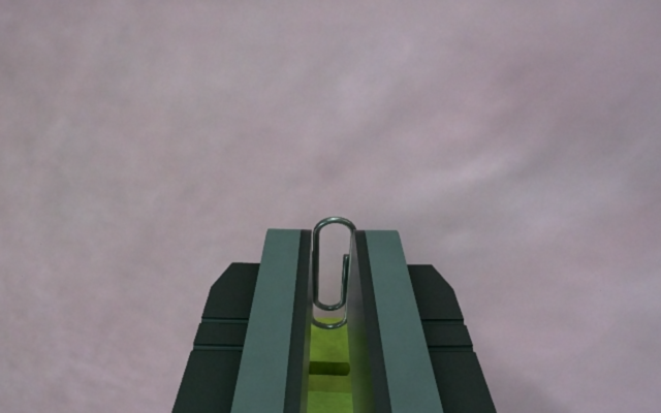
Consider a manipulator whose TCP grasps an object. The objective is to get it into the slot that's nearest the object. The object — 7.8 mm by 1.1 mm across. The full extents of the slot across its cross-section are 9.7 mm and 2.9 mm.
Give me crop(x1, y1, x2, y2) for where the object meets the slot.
crop(180, 183, 410, 413)
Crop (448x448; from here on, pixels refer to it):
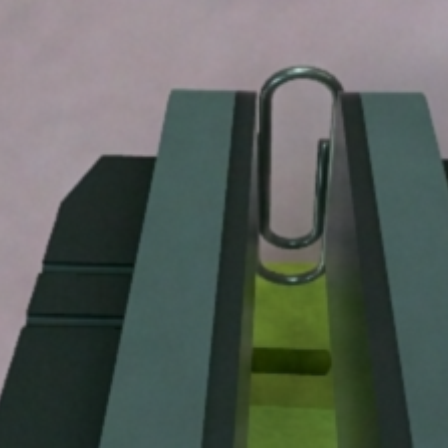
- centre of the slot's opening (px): (285, 361)
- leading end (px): (289, 283)
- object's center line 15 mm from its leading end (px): (293, 182)
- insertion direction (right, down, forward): [0.20, 0.76, 0.62]
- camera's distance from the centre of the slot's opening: 9.3 cm
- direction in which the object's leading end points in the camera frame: [-0.03, 0.77, 0.64]
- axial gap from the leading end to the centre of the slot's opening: 0.93 cm
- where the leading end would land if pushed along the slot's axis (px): (306, 334)
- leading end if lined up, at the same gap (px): (266, 310)
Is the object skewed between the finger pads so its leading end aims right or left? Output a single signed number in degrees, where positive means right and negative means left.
0
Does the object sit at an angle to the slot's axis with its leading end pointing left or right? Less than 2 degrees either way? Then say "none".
left
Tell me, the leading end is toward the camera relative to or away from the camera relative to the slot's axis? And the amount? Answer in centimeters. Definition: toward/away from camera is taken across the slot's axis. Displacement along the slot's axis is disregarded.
away, 0.20 cm
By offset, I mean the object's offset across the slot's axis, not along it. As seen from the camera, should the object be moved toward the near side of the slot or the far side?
near
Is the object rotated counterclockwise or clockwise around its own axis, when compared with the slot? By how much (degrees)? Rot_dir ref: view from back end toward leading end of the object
counterclockwise, 9 degrees
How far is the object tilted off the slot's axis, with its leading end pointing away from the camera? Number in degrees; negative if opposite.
5
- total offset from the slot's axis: 0.36 cm
